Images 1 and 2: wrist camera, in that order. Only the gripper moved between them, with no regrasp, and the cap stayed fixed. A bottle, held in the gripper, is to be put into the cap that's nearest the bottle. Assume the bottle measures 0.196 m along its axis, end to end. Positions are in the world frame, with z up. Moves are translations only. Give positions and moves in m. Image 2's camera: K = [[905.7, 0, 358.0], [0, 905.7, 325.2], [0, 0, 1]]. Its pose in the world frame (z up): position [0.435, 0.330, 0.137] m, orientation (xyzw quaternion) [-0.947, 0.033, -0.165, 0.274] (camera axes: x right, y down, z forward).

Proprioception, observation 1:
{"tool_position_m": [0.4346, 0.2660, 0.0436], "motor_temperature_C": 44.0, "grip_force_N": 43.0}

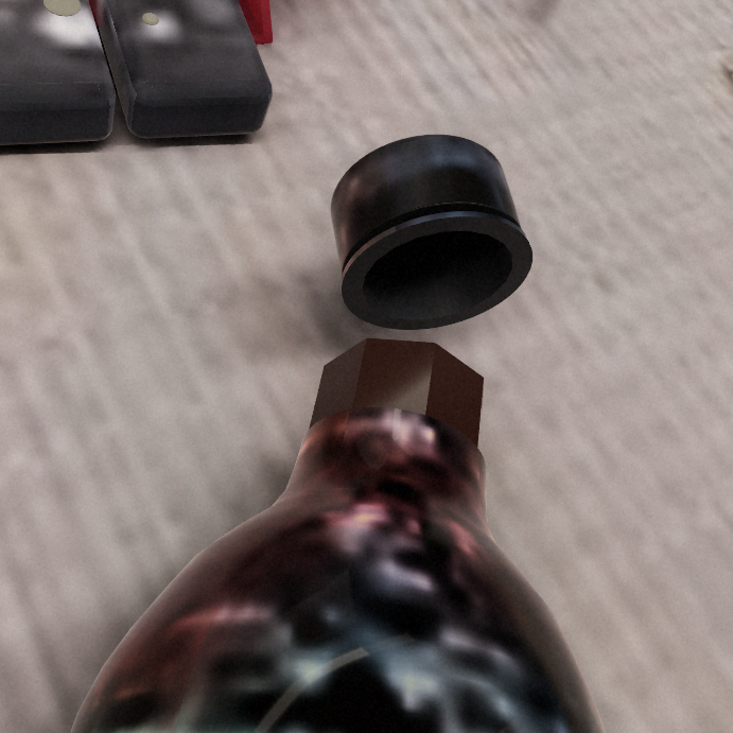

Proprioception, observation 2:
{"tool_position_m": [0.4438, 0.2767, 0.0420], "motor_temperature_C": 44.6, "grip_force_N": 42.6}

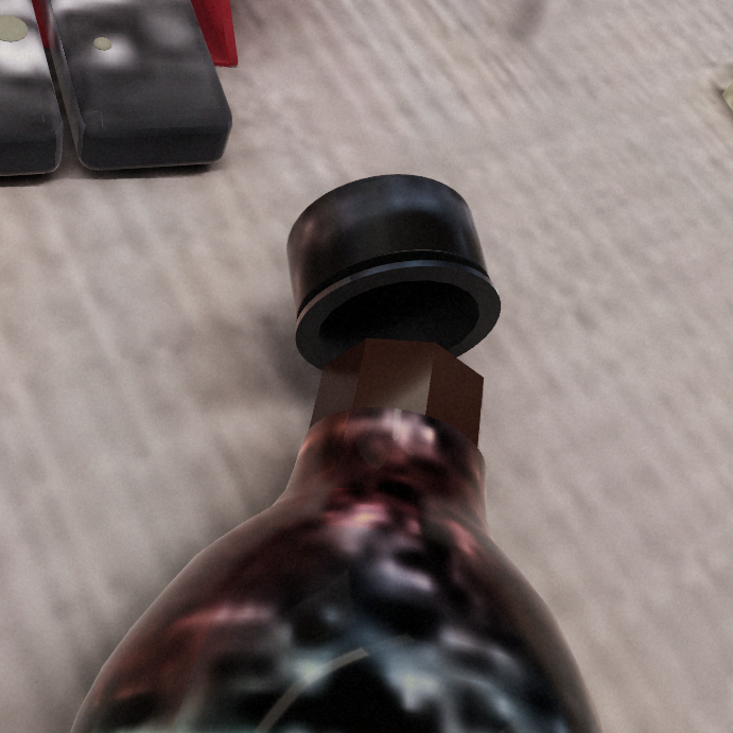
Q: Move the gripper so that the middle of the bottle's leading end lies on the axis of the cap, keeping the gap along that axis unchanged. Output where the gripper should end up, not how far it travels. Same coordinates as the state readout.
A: [0.4426, 0.2768, 0.0473]
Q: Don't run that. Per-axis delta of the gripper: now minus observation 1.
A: [0.0092, 0.0107, -0.0016]
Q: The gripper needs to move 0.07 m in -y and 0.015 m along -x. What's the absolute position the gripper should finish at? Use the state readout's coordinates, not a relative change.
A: [0.4288, 0.2067, 0.0420]
